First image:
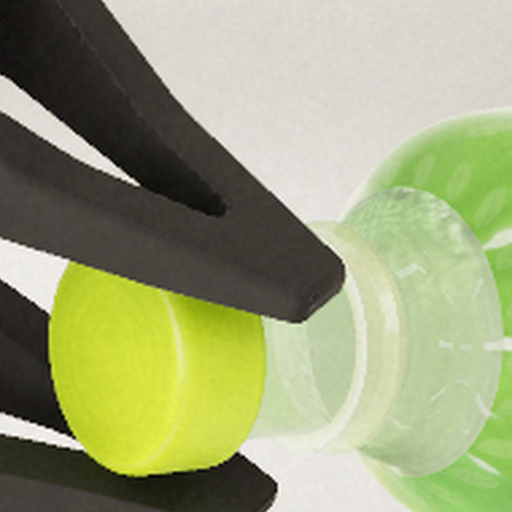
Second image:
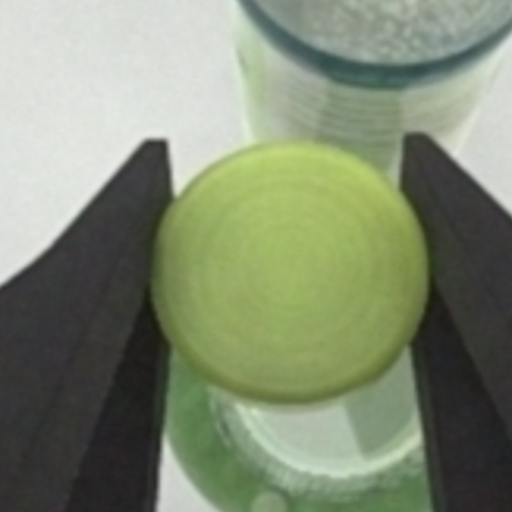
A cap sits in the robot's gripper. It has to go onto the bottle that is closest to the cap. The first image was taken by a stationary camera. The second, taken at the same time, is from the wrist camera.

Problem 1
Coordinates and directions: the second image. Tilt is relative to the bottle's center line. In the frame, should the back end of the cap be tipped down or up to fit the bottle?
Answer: down
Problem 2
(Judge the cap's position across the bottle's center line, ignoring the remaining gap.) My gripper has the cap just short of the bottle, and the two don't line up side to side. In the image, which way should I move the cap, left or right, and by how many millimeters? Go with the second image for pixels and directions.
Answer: Right, 6 mm
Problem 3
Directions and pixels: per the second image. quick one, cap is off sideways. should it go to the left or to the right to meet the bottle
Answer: to the right
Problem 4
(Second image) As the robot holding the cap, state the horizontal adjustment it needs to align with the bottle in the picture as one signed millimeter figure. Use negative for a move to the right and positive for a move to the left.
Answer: -6 mm
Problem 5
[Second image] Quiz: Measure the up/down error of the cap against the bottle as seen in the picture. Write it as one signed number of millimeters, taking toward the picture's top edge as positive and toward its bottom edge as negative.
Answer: +9 mm
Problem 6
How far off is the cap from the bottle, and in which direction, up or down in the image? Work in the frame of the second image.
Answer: 9 mm up
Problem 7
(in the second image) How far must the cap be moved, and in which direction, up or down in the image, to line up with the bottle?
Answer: 9 mm down
